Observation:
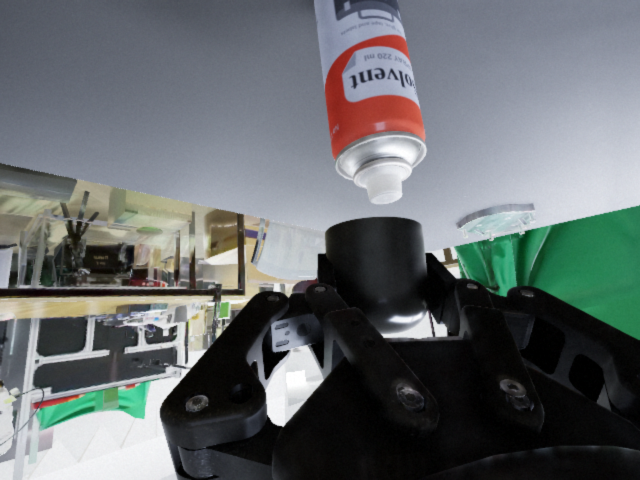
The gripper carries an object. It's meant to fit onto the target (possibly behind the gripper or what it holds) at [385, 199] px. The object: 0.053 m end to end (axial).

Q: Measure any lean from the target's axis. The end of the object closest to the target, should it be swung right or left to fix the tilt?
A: It should be swung left.
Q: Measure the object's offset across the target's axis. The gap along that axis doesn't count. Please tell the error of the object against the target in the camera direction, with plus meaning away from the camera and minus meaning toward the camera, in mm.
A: +2.8 mm
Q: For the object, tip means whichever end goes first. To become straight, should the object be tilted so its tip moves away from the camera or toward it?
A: It should be tilted so its tip moves toward the camera.
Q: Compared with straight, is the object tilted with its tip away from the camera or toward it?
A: It's tilted with its tip away from the camera.
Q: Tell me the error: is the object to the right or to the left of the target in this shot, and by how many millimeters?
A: To the left, 9.7 millimeters
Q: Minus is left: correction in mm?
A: 9.7 mm
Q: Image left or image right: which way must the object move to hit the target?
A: Image right
